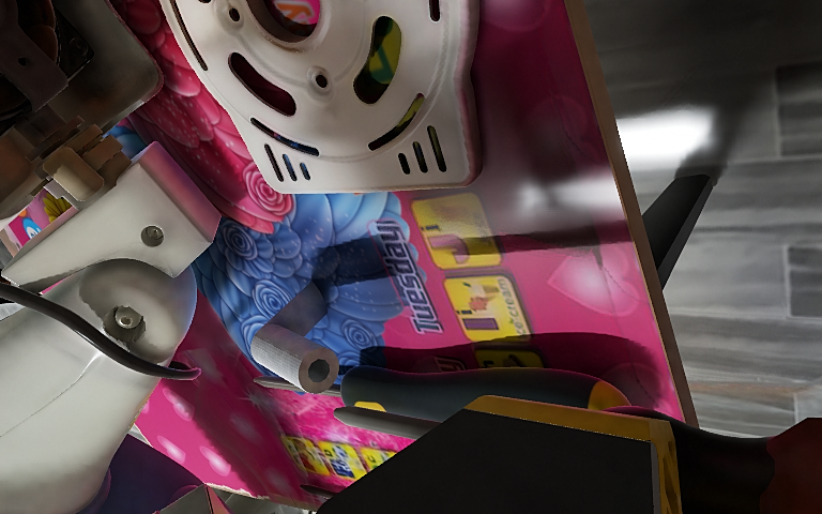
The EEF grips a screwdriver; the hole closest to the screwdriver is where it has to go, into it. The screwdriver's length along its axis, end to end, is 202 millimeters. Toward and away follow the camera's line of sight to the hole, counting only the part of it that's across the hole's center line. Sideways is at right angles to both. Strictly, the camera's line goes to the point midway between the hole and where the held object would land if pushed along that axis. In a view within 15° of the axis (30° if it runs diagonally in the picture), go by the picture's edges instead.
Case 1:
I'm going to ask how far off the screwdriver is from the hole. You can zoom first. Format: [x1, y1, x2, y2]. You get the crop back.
[260, 320, 400, 460]
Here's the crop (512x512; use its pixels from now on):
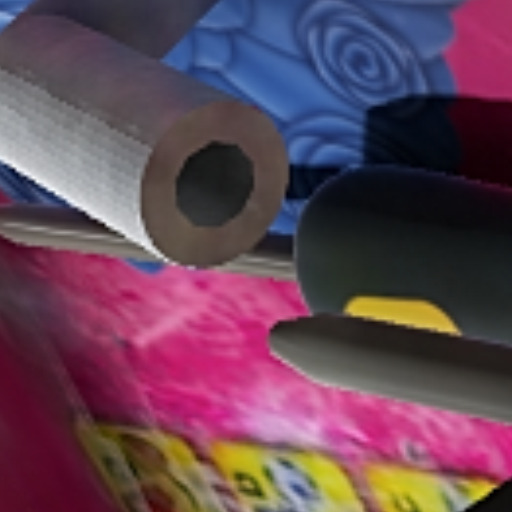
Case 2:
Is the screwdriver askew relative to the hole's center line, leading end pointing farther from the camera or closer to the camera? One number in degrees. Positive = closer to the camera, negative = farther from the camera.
7
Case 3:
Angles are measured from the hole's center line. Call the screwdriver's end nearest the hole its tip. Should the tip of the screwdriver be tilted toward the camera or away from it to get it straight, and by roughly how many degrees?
Away from the camera, 7°
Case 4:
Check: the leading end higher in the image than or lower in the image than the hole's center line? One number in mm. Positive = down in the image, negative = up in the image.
9.1
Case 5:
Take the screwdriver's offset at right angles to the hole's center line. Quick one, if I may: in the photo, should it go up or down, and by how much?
Up, 9.1 mm
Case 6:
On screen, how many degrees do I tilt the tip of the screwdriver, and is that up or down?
13°, up
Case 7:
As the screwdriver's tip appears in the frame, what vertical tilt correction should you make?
Tip tilted up
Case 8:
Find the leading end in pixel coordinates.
(279, 337)
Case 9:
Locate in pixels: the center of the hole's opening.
(215, 185)
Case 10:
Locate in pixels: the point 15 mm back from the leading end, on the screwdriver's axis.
(402, 362)
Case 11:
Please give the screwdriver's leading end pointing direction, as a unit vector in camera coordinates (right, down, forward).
[-0.77, 0.01, 0.63]
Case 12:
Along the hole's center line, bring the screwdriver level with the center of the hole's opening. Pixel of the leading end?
(178, 275)
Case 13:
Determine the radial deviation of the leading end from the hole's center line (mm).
9.2
